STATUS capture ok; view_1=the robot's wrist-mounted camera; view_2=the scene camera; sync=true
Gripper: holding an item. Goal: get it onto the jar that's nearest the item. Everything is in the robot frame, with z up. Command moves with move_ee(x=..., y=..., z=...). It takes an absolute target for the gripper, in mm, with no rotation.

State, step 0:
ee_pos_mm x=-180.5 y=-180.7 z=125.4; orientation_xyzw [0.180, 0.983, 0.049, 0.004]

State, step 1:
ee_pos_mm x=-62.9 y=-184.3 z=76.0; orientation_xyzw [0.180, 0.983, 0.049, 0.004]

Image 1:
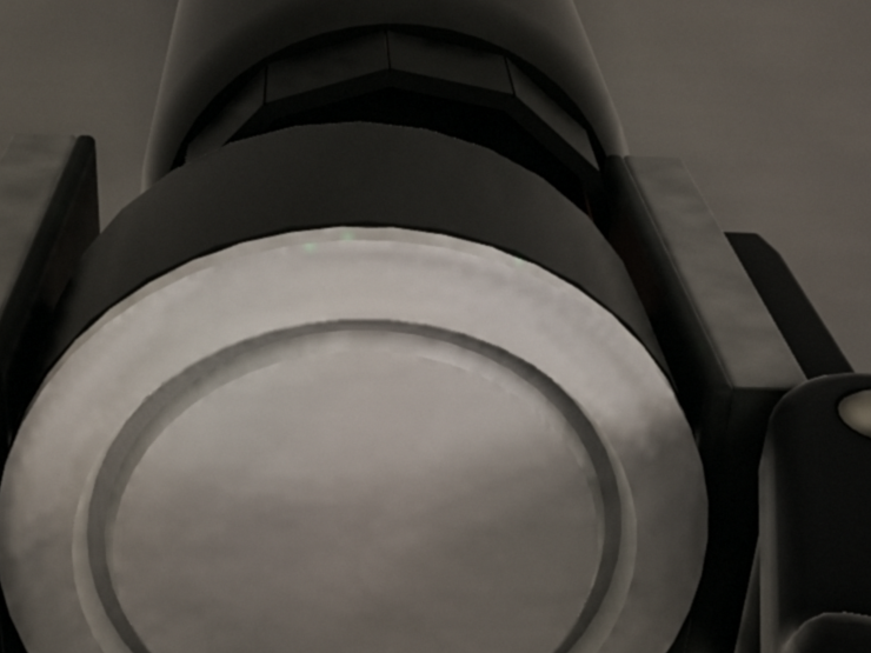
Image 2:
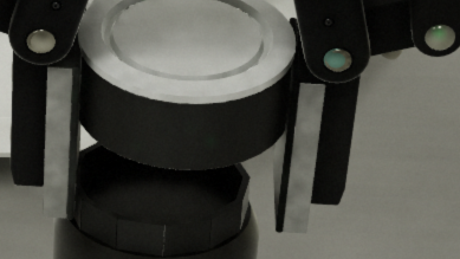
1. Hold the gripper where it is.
move_ee(x=-62.9, y=-184.3, z=76.0)
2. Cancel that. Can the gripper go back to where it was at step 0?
move_ee(x=-180.5, y=-180.7, z=125.4)
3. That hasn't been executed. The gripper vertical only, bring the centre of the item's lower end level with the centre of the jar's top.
move_ee(x=-62.9, y=-184.3, z=60.1)
